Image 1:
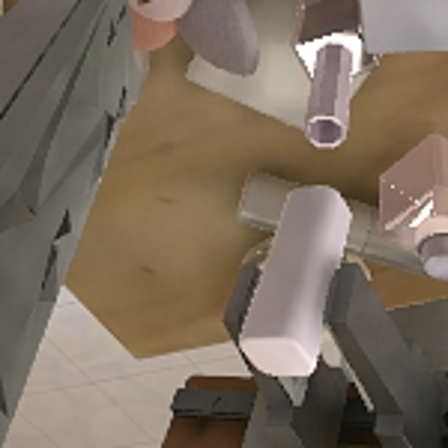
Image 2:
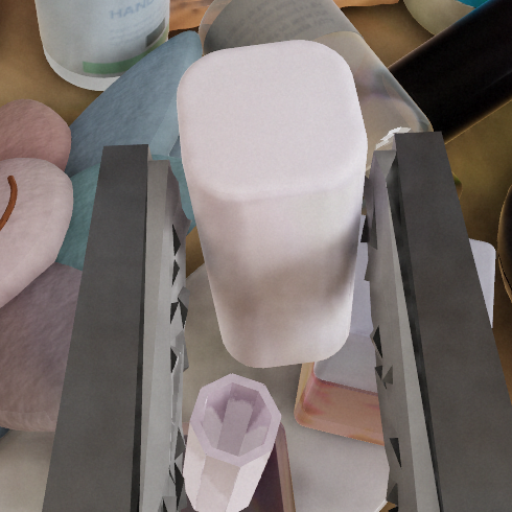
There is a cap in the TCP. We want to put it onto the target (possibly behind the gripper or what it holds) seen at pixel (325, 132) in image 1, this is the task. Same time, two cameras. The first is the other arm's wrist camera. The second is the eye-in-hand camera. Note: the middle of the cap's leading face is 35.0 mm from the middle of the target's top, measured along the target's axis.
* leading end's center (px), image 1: [319, 205]
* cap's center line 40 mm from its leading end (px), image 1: [280, 343]
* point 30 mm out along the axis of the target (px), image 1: [315, 204]
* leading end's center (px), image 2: [281, 303]
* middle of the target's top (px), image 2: [235, 418]
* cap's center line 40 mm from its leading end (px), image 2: [270, 132]
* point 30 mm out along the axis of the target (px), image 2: [253, 350]
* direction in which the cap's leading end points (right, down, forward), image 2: [0.09, 0.56, 0.82]
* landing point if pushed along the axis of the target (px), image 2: [255, 391]
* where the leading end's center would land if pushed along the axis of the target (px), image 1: [330, 120]
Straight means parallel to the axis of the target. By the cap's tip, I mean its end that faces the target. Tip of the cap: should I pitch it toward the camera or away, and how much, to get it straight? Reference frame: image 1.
Away, 4°
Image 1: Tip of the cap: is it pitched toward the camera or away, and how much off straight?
Toward, 4°
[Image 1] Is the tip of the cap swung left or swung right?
It's swung right.
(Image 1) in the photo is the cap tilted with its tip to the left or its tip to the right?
right
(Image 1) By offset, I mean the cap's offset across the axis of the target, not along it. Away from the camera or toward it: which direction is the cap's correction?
Away from the camera.
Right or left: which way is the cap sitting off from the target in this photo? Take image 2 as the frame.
right
